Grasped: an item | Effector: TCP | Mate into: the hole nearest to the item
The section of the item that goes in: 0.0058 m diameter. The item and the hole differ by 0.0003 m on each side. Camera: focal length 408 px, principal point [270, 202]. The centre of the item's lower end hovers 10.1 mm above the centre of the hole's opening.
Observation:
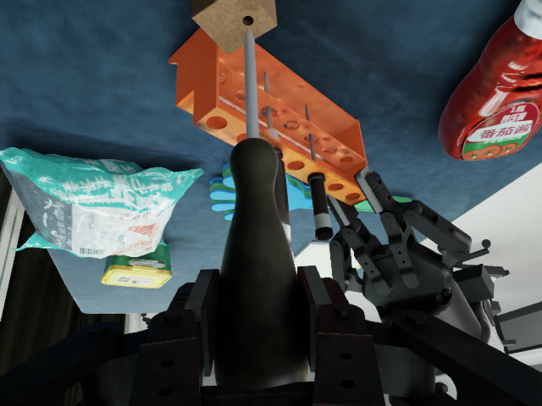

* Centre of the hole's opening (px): [248, 20]
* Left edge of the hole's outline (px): [242, 21]
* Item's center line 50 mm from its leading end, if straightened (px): [253, 101]
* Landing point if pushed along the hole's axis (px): [247, 18]
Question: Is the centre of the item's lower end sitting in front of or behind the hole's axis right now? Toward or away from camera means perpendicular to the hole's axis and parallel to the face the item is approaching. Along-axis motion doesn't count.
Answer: In front
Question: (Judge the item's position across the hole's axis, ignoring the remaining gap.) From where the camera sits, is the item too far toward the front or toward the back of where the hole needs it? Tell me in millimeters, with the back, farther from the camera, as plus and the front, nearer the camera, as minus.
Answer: -1.5 mm
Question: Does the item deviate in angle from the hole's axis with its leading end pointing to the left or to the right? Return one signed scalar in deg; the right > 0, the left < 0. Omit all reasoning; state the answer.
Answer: 1
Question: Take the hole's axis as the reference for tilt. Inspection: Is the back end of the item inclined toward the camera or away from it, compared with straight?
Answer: The back end is inclined 2° toward the camera.
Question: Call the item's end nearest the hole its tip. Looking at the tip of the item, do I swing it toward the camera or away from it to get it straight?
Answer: Toward
